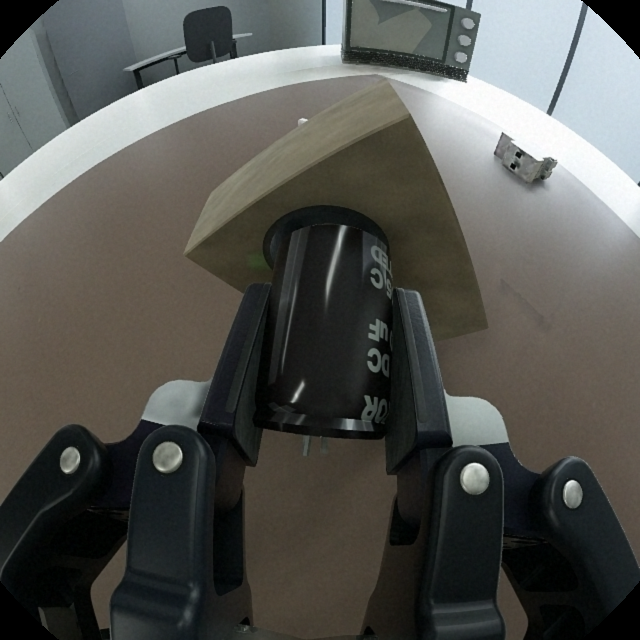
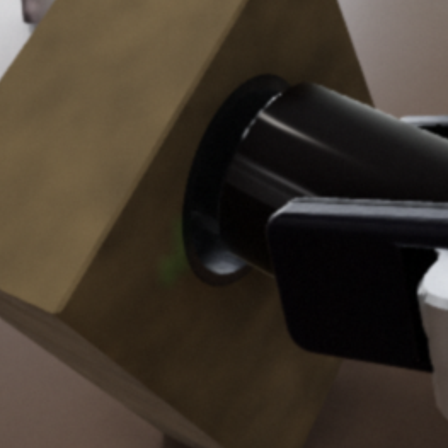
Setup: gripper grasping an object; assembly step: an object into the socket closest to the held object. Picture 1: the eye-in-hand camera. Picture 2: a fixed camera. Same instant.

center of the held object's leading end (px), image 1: (334, 258)
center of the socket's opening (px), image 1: (325, 255)
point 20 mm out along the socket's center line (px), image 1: (323, 318)
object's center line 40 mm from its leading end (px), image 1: (318, 416)
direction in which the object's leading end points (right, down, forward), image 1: [0.10, -0.93, 0.36]
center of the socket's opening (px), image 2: (248, 182)
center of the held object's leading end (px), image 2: (273, 169)
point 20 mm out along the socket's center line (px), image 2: (359, 217)
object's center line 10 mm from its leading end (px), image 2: (325, 194)
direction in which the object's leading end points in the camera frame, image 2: [-0.79, -0.40, 0.46]
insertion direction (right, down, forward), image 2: [-0.84, -0.27, 0.48]
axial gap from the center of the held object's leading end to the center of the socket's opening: 3.3 mm
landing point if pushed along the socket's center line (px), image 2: (256, 164)
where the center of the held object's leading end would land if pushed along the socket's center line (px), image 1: (334, 249)
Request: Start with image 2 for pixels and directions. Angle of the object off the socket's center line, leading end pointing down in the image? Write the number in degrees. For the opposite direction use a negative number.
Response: -8
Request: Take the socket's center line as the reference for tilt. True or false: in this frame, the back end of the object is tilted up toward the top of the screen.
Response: False
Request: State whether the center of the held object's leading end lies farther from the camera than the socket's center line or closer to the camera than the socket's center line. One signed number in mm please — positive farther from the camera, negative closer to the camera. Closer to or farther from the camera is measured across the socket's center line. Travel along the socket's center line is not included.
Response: 0.8
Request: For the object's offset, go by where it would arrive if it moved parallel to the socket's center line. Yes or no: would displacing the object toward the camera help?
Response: Yes
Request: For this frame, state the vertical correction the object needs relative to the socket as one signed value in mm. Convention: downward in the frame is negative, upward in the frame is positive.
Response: -3.2 mm
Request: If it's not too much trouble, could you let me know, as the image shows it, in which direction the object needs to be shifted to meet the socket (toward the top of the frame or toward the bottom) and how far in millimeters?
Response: Toward the bottom of the frame, 3.2 mm
